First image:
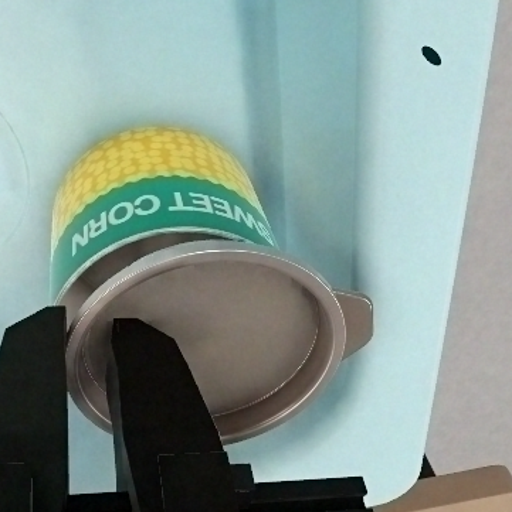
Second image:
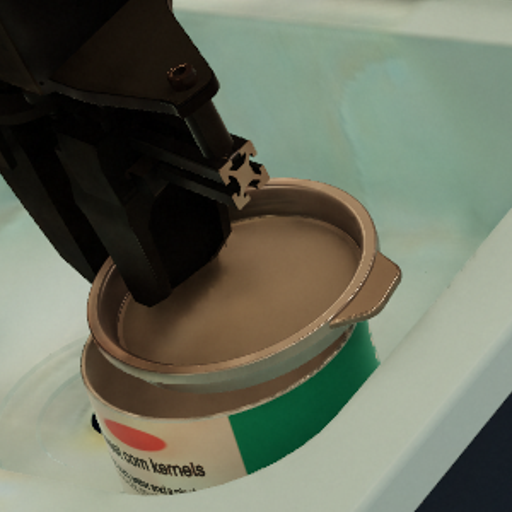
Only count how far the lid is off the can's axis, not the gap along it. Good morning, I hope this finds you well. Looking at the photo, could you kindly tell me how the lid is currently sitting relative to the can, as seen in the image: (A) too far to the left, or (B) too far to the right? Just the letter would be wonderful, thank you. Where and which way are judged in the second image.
B

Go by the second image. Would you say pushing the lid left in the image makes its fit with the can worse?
No

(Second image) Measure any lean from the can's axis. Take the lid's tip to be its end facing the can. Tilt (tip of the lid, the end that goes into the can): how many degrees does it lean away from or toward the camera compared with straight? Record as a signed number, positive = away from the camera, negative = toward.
3.0°

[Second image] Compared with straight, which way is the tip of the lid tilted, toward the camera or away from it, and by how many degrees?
Away from the camera, 3.0°

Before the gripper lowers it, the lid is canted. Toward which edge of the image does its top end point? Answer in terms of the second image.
Left

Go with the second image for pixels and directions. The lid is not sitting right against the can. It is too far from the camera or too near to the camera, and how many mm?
Too near to the camera, by 1.4 mm.

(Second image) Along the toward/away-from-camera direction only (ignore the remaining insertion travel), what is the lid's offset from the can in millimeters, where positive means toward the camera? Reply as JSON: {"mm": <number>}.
{"mm": 1.4}
